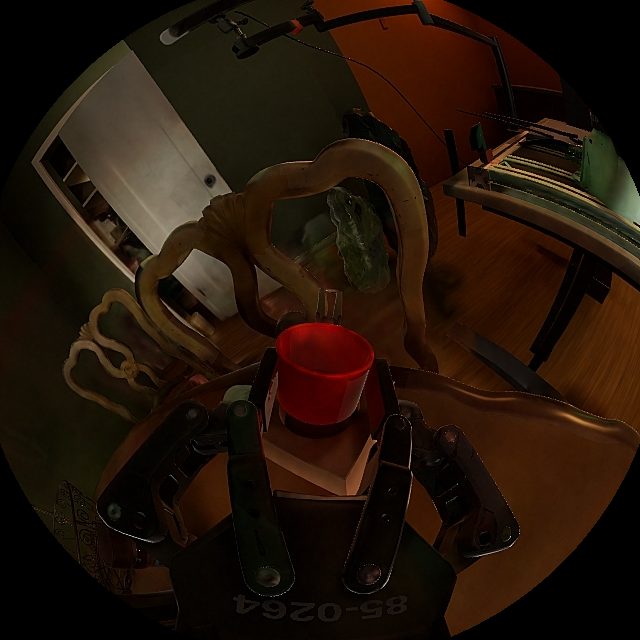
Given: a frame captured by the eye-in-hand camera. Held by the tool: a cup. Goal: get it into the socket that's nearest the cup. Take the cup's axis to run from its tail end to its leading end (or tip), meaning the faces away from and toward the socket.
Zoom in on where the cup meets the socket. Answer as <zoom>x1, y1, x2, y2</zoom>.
<zoom>230, 330, 370, 470</zoom>
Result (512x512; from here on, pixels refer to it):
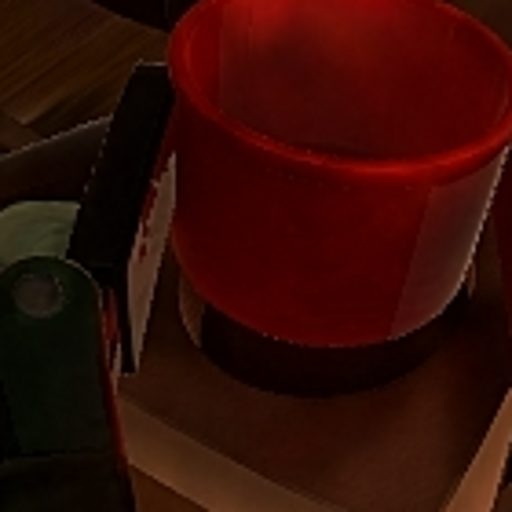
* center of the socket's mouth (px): (324, 270)
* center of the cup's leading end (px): (320, 234)
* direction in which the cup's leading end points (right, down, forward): [-0.12, 0.89, 0.43]
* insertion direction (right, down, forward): [0.11, 0.85, 0.52]
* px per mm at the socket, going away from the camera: 4.5
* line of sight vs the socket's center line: 39 degrees
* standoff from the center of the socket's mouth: 0.78 cm
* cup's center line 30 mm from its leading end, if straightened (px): (295, 98)
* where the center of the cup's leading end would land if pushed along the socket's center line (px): (326, 263)

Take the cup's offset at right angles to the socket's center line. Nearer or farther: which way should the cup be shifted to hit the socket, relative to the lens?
Nearer

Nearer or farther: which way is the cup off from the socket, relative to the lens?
Farther

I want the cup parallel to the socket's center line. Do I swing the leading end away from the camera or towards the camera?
away

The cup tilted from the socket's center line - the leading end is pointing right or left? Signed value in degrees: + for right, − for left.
-14

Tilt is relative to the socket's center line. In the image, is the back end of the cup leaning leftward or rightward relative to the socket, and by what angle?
Rightward, 14°
